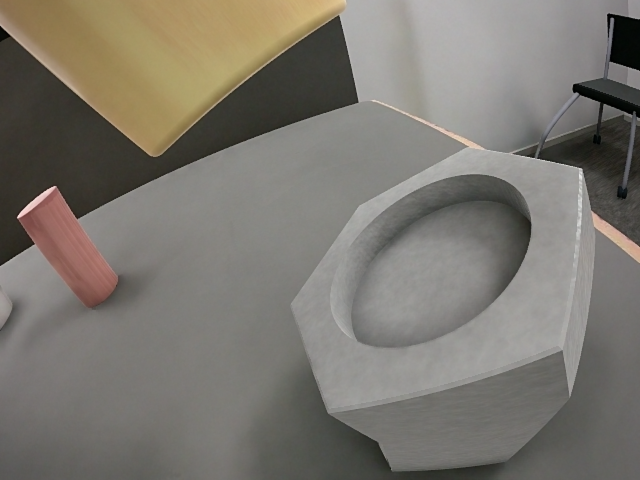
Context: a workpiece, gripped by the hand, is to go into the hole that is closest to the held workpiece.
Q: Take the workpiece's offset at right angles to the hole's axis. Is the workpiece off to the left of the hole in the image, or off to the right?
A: It's off to the left.
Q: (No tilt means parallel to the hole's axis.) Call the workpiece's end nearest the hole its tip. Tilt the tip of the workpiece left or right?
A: Right
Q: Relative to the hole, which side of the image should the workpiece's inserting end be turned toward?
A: Right
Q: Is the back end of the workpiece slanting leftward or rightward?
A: It slants rightward.
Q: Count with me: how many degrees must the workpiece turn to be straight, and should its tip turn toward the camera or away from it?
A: 5 degrees, toward the camera.
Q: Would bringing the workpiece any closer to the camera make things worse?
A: No
